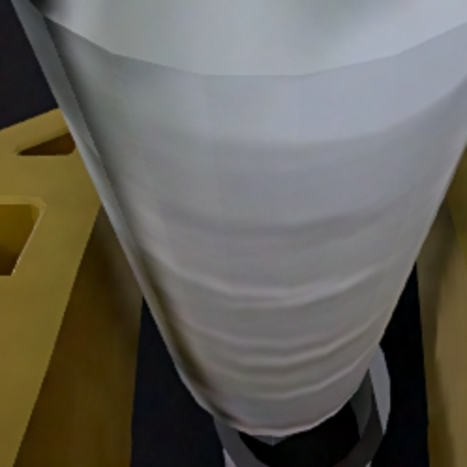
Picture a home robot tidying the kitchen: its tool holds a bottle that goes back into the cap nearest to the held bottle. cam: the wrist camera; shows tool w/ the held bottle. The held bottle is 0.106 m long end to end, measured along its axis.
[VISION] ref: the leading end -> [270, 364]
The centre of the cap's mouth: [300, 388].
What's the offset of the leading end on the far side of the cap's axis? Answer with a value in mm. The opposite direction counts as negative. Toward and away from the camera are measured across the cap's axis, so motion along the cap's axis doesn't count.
+2
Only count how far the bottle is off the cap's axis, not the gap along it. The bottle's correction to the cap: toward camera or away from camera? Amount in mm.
Toward camera, 2 mm.
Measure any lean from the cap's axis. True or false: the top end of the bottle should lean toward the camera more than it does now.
False
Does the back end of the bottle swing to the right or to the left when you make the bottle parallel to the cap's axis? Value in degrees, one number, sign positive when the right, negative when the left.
0
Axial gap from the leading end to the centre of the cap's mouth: 3 mm
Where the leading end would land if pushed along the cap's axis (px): [270, 371]
